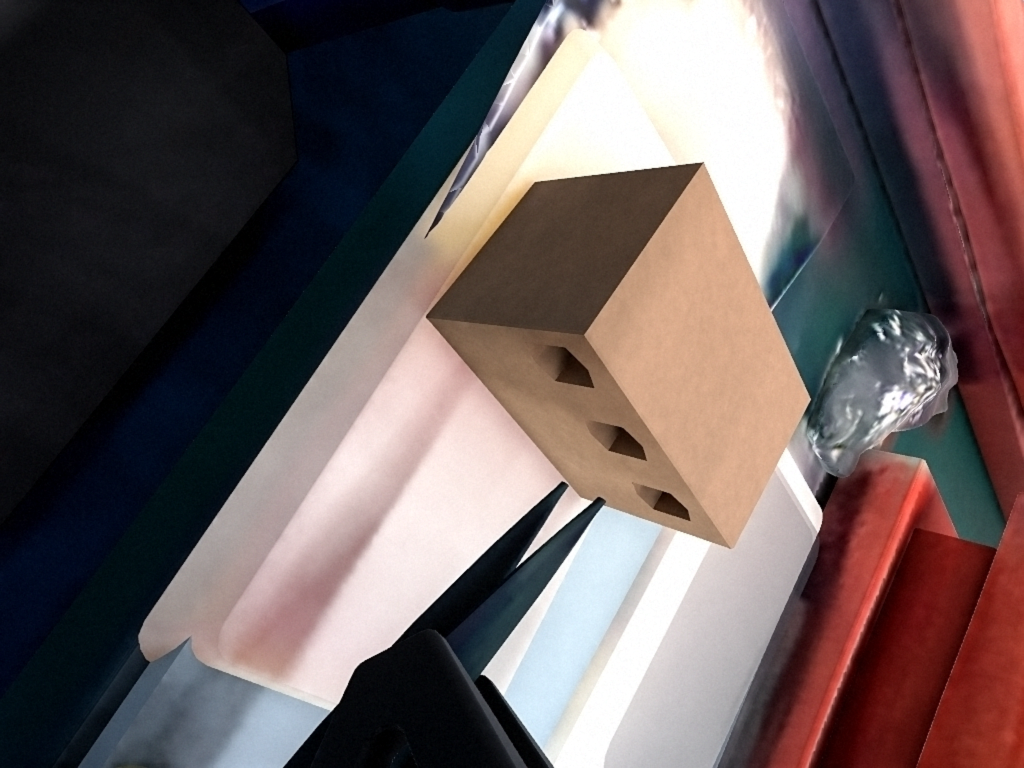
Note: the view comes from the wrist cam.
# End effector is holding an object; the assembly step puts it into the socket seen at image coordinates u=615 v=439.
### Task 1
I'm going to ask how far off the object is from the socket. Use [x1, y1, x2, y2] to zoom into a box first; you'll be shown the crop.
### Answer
[360, 290, 800, 730]
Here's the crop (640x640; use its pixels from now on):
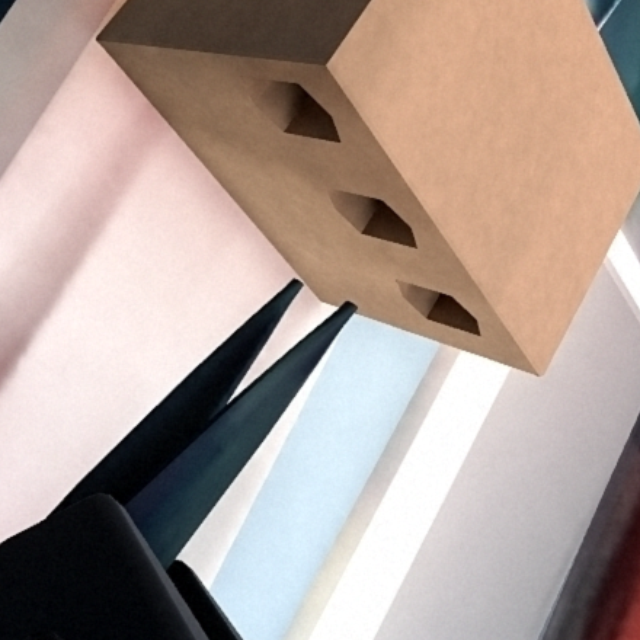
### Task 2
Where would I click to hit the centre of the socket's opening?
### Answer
(371, 217)
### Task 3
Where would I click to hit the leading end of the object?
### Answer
(325, 291)
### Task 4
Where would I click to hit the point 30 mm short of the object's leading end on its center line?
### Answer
(157, 486)
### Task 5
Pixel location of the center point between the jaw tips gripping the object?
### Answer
(95, 555)
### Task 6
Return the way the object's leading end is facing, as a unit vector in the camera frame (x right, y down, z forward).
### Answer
[0.66, -0.68, 0.32]
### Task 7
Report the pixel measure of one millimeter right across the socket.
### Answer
7.5
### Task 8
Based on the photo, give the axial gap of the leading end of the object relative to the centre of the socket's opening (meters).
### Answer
0.0148 m
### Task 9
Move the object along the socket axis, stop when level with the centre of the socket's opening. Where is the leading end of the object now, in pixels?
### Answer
(385, 195)
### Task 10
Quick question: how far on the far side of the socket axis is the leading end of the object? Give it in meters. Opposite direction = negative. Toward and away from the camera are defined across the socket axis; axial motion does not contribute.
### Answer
-0.0091
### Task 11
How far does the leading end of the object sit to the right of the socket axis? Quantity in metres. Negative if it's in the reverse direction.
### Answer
0.0000
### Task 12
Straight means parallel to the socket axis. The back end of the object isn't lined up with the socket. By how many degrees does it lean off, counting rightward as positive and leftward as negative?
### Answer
-8°
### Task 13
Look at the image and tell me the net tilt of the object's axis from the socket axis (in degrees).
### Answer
8 degrees
